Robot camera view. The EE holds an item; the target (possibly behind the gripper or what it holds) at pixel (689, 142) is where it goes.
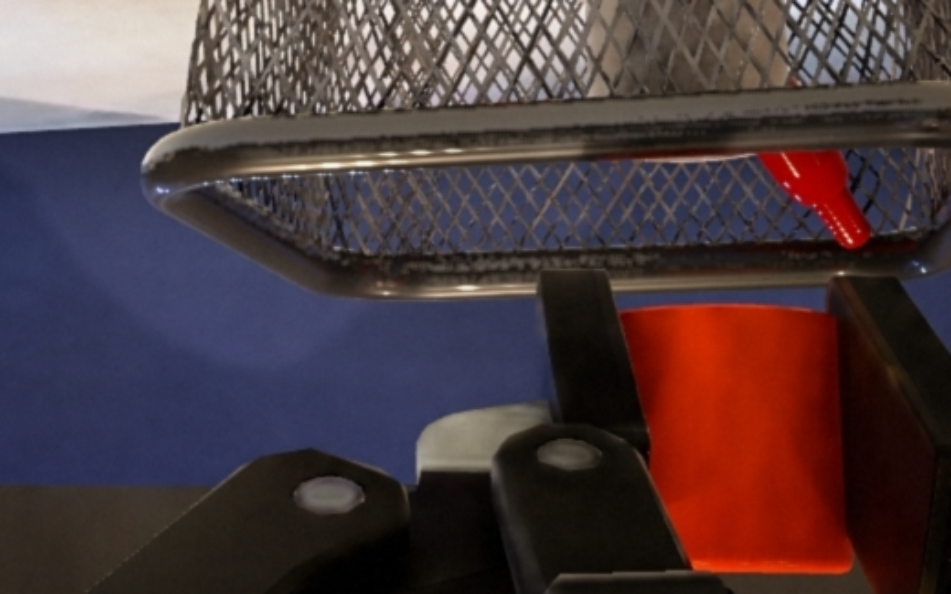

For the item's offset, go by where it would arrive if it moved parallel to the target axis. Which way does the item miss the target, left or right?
right
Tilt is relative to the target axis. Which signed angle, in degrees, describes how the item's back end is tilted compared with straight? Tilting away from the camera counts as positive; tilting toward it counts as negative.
-2°
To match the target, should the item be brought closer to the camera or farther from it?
Farther
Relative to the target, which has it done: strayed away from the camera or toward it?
toward
